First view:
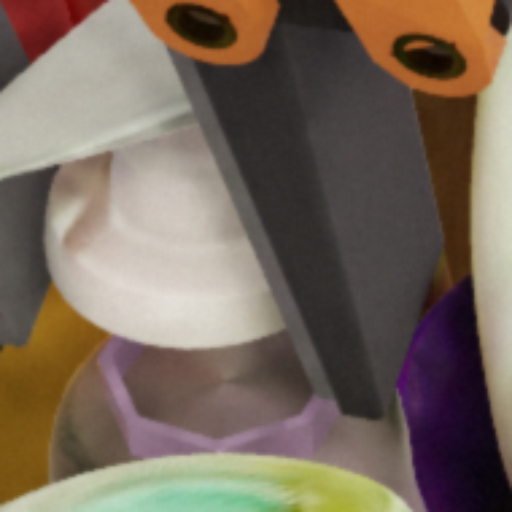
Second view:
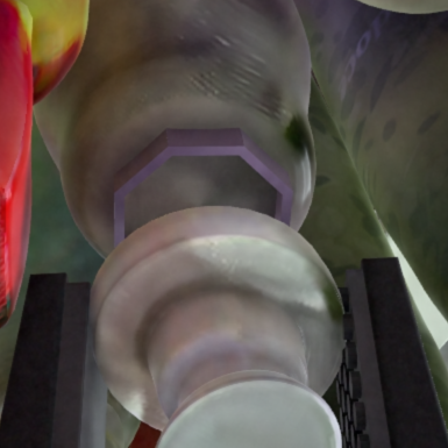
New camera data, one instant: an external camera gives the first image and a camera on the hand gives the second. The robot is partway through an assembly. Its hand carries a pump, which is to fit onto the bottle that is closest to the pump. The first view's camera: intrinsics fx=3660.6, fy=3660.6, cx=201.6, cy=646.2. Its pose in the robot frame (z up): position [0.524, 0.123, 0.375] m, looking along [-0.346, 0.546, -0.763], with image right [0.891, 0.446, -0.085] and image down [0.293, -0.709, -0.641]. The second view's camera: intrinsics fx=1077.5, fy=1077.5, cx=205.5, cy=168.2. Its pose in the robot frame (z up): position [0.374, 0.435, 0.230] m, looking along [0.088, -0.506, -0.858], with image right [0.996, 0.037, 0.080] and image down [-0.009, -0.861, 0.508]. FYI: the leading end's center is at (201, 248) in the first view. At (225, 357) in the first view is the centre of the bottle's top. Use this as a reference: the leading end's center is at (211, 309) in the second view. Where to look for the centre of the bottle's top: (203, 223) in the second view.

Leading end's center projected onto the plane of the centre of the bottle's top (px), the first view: (215, 367)
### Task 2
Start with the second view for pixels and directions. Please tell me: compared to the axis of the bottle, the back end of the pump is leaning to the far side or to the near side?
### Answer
Near side
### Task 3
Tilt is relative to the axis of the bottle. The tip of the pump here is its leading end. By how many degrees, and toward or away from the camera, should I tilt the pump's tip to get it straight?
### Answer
2.4 degrees, toward the camera.
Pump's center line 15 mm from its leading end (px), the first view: (191, 132)
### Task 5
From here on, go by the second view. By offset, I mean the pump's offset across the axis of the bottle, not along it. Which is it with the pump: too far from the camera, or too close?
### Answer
Too far from the camera, 1.6 mm.
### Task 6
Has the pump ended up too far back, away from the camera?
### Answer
Yes
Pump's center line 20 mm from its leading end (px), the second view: (226, 415)
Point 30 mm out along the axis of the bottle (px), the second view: (223, 367)
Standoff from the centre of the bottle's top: 17.0 mm
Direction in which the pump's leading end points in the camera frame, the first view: [0.07, 0.67, 0.74]
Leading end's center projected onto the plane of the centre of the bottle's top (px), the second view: (201, 233)
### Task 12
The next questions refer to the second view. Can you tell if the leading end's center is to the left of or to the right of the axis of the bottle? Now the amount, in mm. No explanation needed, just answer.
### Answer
Left, 0.5 mm
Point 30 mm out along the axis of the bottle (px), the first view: (200, 141)
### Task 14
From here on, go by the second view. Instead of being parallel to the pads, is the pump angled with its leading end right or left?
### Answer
Left
